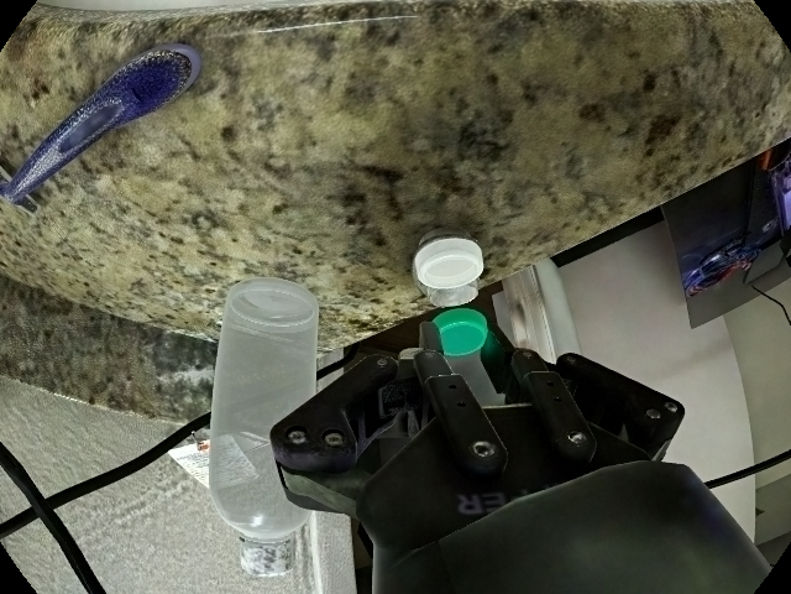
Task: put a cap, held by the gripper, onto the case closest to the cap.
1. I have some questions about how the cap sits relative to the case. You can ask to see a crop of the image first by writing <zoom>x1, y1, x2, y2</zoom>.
<zoom>400, 230, 530, 360</zoom>
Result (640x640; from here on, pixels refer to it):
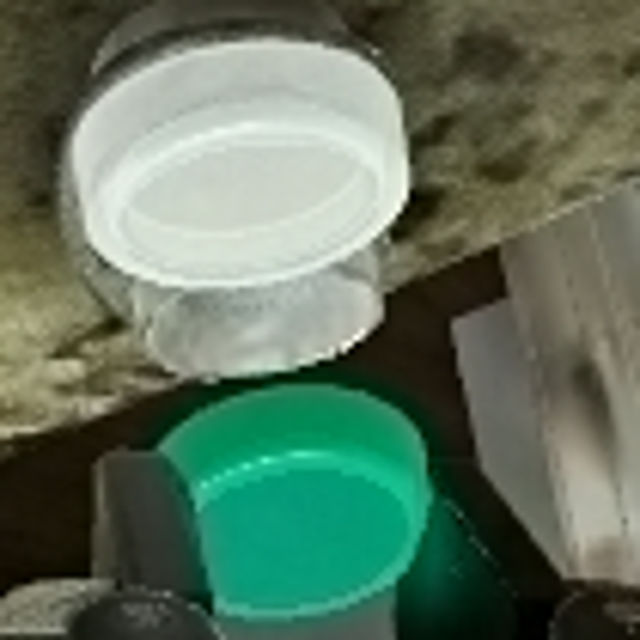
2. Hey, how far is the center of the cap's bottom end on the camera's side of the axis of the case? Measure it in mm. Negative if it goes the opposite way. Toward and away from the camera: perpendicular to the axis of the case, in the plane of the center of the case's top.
-3.8
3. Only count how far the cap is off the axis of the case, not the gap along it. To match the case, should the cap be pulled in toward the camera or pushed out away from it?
Pulled in
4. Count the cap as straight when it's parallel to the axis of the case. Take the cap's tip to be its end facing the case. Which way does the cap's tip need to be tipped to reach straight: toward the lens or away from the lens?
Toward the lens, by 18°.
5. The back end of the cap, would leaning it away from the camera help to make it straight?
Yes
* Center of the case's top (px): (260, 326)
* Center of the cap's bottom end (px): (285, 479)
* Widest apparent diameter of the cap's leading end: 285 px
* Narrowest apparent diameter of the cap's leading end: 176 px
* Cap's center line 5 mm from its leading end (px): (290, 515)
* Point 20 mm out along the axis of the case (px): (287, 496)
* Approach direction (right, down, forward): [-0.07, -0.89, 0.44]
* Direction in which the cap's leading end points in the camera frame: [0.01, -0.72, 0.70]
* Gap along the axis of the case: 16.7 mm
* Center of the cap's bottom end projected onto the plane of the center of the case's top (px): (263, 341)
